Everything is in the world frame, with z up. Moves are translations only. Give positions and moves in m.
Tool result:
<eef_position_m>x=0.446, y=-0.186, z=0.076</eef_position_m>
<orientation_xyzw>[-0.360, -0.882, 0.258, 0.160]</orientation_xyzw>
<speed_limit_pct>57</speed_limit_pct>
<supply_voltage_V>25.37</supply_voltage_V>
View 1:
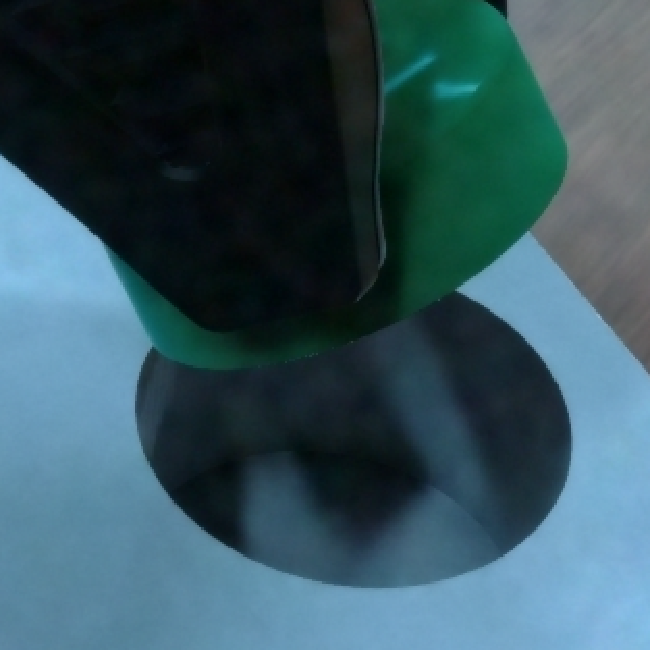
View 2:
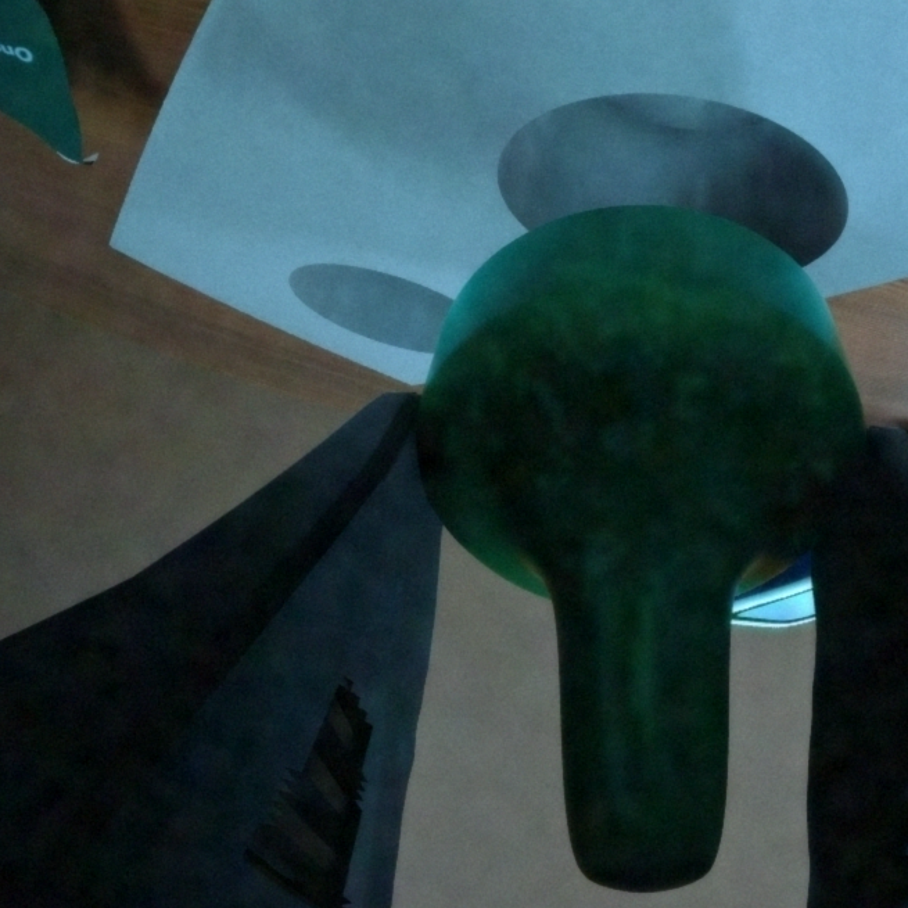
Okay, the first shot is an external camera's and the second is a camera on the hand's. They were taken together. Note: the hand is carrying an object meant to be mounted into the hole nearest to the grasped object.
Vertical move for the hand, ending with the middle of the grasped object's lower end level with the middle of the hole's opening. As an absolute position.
x=0.446, y=-0.186, z=0.053
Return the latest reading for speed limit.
57%
